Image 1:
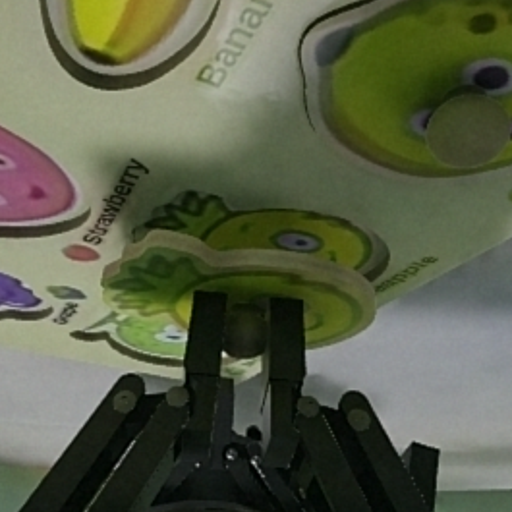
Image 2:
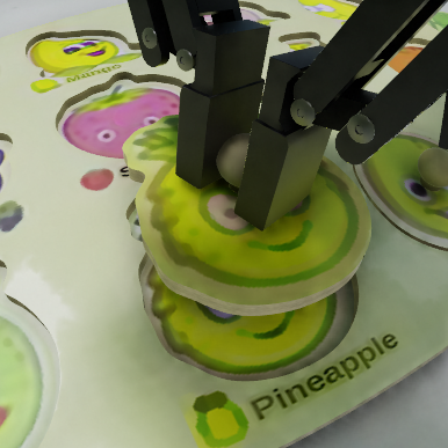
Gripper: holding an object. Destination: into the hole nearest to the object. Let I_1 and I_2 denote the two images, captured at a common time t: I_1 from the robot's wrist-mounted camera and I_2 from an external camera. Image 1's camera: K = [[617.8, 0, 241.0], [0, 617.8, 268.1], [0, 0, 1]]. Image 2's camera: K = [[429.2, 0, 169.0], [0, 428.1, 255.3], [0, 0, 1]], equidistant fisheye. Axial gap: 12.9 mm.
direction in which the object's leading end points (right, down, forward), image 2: [0.06, 0.61, 0.79]
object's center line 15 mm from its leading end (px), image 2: (241, 141)
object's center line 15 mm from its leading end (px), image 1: (235, 353)
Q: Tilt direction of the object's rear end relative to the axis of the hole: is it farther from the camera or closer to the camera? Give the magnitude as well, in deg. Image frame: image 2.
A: farther, 0.9°
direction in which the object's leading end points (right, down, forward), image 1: [0.06, -0.89, 0.46]
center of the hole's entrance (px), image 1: (261, 256)
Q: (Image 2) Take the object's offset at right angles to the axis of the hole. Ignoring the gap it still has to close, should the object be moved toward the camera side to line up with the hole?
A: Yes
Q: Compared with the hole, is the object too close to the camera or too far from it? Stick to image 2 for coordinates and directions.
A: Too far
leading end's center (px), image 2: (237, 194)
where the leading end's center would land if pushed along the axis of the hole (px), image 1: (243, 244)
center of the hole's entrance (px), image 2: (236, 253)
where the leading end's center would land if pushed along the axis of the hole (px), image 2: (234, 230)
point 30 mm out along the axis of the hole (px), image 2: (245, 157)
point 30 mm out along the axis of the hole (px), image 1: (256, 371)
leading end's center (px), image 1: (240, 292)
